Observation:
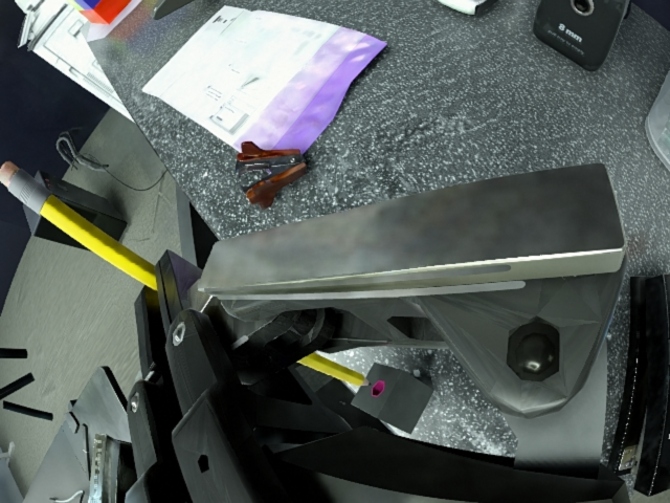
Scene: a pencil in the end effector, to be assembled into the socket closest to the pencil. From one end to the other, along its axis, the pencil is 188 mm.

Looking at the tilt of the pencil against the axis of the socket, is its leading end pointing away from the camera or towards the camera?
Away
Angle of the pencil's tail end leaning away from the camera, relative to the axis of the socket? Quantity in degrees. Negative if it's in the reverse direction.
-22
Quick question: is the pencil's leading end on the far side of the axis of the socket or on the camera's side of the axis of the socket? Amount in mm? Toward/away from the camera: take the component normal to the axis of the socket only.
Far side, 0.4 mm
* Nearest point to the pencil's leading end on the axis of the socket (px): (371, 384)
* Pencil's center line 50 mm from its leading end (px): (310, 359)
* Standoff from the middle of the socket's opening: 5.3 mm
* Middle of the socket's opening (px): (378, 388)
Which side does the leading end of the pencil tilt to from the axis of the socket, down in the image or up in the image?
Up
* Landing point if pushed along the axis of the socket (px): (377, 388)
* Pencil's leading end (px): (371, 384)
